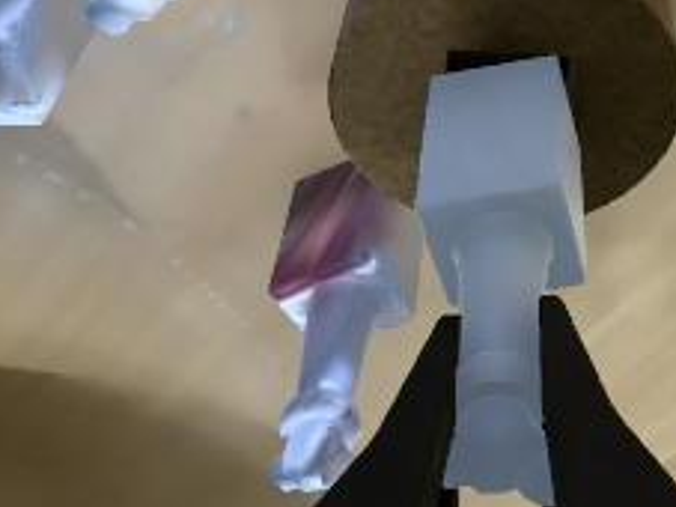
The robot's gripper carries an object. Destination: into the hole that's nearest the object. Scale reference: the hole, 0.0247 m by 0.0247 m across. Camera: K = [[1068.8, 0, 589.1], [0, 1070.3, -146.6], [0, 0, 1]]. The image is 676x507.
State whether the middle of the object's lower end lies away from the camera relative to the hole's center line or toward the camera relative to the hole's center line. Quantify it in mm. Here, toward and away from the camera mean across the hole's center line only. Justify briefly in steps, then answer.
Leading end at (507, 112), hole at (508, 104)
Gap along the axis ≈ 0.5 mm
Pushed straight in, it lands at (507, 110)
Its miss has a component of 6.1 px away from the camera
Scale that way ≈ 4.02 px/mm
Offset = 6.1 / 4.02 = 1.5 mm
So: away, 1.5 mm

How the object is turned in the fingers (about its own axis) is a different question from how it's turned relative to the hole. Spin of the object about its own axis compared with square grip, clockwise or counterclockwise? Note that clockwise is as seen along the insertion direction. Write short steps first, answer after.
Across its leading end, its midline runs from (445, 122) to (568, 101)
Square in the fingers, that would run from (443, 113) to (569, 111)
So it's rolled about 12° counterclockwise
So: counterclockwise

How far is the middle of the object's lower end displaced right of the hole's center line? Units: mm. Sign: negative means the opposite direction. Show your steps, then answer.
Leading end at (507, 112), hole at (508, 104)
Gap along the axis ≈ 0.5 mm
Pushed straight in, it lands at (507, 110)
Its miss has a component of 1.3 px left
Scale that way ≈ 5.25 px/mm
Offset = 1.3 / 5.25 = 0.2 mm
So: -0.2

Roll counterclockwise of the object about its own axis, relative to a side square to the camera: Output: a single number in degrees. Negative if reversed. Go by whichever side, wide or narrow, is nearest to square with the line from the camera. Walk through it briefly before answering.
Across its leading end, its midline runs from (445, 122) to (568, 101)
Square to the camera, that would run from (443, 111) to (569, 113)
So it's rolled about 14° counterclockwise
So: +14

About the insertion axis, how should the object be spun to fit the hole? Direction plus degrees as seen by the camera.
CW 17°

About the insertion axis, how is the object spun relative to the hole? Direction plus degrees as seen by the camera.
CCW 17°
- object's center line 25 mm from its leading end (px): (504, 211)
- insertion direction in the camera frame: [-0.05, -0.47, 0.88]
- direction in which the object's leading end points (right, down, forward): [-0.05, -0.46, 0.89]
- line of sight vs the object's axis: 41°
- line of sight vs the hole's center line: 41°
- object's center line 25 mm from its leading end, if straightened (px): (504, 213)
